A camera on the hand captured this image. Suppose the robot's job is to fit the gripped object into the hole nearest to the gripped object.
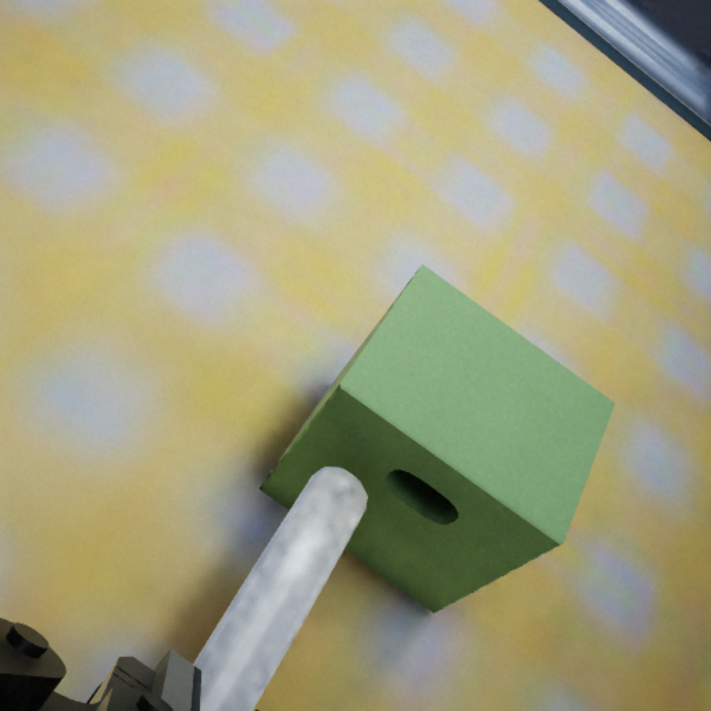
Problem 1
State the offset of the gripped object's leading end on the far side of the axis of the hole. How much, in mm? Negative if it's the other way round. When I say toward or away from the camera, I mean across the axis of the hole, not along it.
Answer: -5.4
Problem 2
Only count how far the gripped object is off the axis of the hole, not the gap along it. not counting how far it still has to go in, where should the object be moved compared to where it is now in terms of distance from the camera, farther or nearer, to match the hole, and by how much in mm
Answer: farther, 5.4 mm
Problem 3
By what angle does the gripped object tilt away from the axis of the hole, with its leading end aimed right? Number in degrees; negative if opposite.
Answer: 1
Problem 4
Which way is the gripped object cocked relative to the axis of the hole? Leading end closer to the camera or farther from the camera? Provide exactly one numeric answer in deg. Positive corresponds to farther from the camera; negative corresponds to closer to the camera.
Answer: -1
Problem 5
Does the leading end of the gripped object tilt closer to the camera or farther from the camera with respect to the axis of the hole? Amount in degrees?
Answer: closer, 1°
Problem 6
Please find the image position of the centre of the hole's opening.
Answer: (421, 497)
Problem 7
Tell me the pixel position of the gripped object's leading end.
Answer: (350, 474)
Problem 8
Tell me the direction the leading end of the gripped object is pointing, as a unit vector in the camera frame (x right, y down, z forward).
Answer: [0.47, -0.65, 0.61]
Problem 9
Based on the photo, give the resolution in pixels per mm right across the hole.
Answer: 4.3
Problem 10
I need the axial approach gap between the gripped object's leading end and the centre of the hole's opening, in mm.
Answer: 7.7 mm
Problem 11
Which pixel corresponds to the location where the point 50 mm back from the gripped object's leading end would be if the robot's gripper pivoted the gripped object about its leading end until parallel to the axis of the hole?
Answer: (230, 670)
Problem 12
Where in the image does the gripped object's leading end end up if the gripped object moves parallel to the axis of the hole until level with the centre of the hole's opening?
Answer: (365, 450)
